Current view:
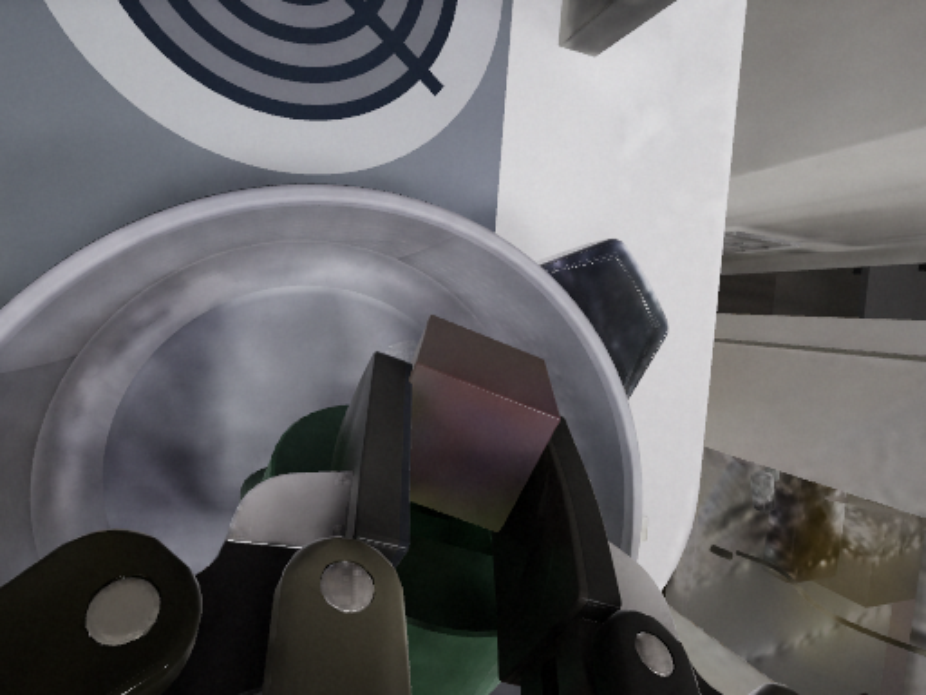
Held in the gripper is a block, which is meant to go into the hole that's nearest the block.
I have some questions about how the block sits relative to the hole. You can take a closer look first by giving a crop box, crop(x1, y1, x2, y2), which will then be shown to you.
crop(220, 300, 580, 660)
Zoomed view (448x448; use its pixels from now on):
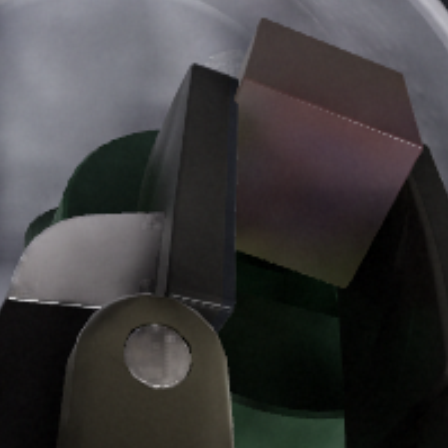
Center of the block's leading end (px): [271, 210]
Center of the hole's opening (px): [258, 240]
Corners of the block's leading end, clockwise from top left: [209, 144], [342, 194], [346, 290], [179, 230]
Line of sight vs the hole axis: 56°
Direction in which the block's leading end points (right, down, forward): [-0.38, 0.86, 0.34]
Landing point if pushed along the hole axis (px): [251, 246]
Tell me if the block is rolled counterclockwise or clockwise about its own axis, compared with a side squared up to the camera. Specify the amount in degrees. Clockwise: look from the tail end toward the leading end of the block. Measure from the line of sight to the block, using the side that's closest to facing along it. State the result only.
10° counterclockwise
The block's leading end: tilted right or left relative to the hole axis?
Right
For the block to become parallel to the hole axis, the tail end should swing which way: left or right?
Right
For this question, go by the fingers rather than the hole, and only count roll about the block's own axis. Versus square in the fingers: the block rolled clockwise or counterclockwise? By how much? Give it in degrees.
10° clockwise
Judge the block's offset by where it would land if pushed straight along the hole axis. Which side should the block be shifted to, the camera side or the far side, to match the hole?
The far side, 2.4 mm.
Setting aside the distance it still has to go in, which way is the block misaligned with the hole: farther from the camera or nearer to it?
Nearer
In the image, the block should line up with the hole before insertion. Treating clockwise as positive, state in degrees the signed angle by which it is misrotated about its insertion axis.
+10°
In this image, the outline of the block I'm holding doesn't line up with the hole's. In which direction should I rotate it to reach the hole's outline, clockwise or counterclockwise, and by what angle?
Counterclockwise, 10°.
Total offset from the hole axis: 2.4 mm
